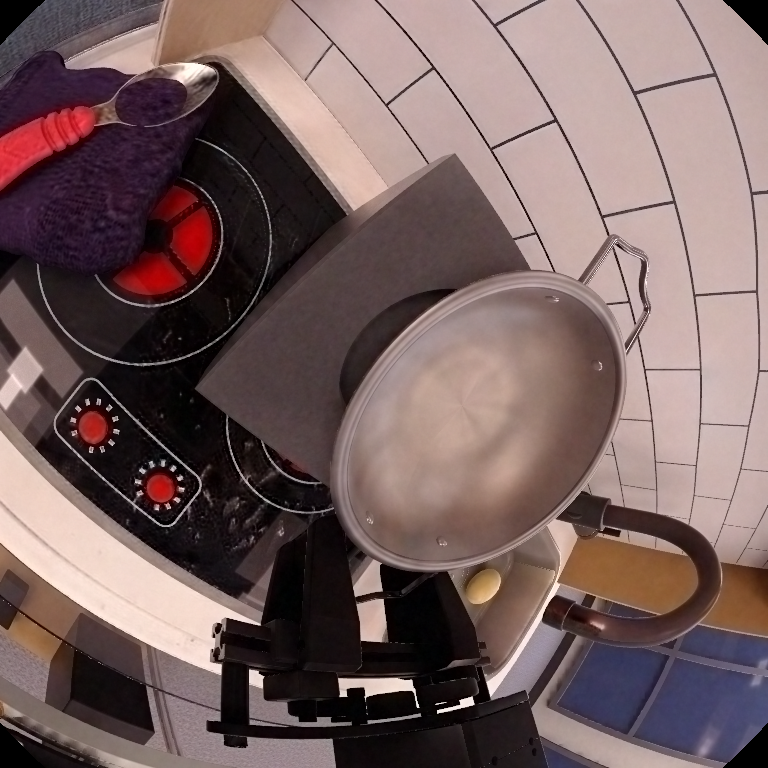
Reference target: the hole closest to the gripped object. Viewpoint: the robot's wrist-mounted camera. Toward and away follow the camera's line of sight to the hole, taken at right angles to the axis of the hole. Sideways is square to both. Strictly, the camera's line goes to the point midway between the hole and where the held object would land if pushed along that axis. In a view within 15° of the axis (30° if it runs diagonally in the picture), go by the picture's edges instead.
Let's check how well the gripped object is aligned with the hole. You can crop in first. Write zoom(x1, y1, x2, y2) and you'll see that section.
zoom(270, 130, 610, 470)
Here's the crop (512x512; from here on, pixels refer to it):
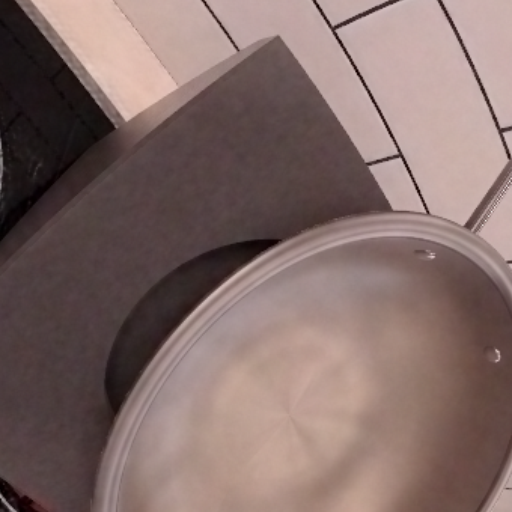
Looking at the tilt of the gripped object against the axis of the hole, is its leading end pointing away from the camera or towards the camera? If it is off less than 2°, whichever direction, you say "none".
none
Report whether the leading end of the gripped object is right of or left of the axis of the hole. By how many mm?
3.6 mm right
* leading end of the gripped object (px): (288, 413)
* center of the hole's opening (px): (257, 386)
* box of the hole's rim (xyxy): [104, 239, 393, 497]
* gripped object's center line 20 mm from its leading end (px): (334, 458)
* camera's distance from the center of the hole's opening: 13.5 cm
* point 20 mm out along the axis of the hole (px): (280, 434)
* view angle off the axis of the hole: 36°
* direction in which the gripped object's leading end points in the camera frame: [-0.28, -0.40, 0.87]
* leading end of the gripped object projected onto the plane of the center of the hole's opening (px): (268, 376)
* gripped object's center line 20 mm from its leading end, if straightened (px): (318, 470)
